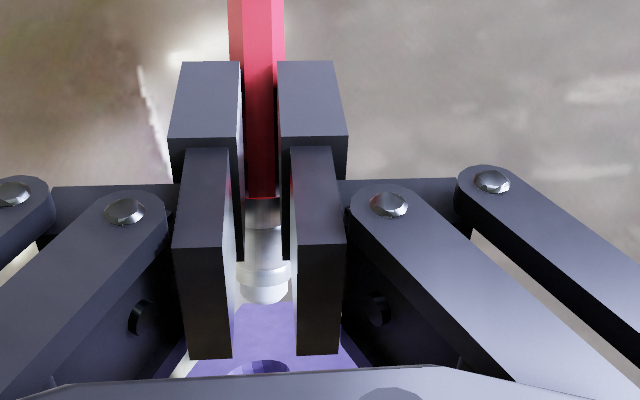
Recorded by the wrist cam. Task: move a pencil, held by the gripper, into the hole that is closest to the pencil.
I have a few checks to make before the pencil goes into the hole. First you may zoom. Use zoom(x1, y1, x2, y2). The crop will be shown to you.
zoom(170, 20, 550, 400)
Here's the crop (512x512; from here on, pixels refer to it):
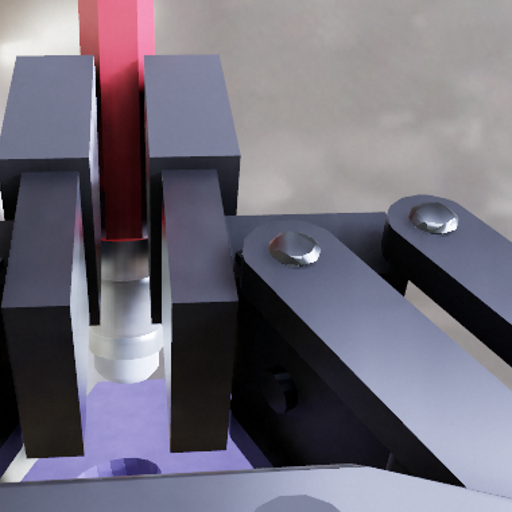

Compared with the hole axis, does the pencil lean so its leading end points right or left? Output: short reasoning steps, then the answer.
Leading end at x=126, y=372
30 mm back along its center line: x=118, y=83
If it were straight, that would be at x=68, y=87
The difference has a component of 48.9 px right
At about 10.51 px/mm, that's 48.9 / 10.51 = 4.7 mm
Its rear end leans asin(4.7 / 30) = 9° that way, so its leading end points left
Answer: left

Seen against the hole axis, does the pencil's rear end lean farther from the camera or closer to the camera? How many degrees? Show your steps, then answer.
If it were straight, the pencil would be seen about 67° from end-on
It's seen about 65° from end-on
Its rear end leans 67 - 65 = 2° closer to the camera, so its leading end points farther from the camera
Answer: closer, 2°

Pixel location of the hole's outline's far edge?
x=111, y=460

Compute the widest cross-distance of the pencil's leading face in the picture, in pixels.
64 px

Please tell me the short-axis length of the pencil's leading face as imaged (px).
27 px

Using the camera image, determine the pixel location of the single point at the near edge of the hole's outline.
x=119, y=509

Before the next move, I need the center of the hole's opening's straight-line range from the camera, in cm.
9.4 cm

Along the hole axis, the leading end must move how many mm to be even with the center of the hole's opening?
12.4 mm

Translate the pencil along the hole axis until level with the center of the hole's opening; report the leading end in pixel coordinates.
x=148, y=476
